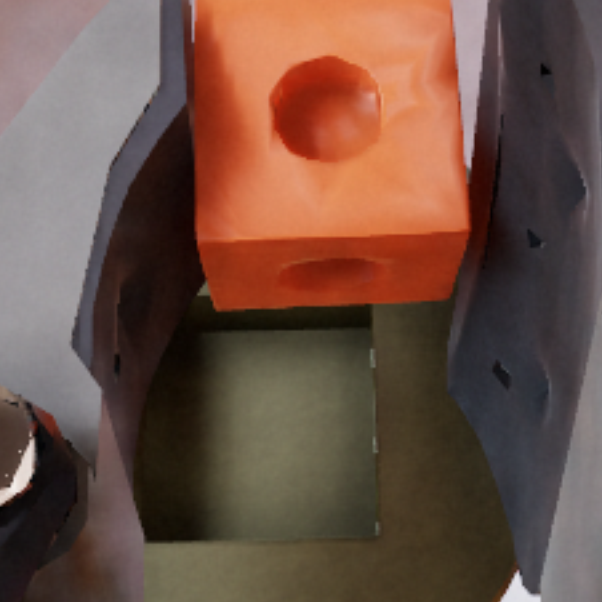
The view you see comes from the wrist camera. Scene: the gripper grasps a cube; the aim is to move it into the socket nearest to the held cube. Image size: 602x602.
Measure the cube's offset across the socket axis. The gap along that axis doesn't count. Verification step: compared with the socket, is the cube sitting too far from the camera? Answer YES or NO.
YES
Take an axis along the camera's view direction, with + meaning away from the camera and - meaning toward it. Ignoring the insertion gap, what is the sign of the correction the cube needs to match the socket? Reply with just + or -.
-
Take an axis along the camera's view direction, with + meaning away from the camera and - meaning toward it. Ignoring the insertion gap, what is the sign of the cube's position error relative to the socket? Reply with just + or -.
+
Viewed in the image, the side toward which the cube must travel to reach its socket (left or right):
Left
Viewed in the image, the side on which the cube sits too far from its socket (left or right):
Right
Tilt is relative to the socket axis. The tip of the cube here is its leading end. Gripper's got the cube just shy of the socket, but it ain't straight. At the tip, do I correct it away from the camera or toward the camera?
Toward
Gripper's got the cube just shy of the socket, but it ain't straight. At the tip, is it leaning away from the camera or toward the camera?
Away
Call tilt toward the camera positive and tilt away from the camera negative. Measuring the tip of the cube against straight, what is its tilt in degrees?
-4.5°
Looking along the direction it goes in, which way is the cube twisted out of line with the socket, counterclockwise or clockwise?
It's twisted 1.5° counterclockwise out of line.
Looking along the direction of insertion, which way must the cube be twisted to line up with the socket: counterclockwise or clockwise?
clockwise
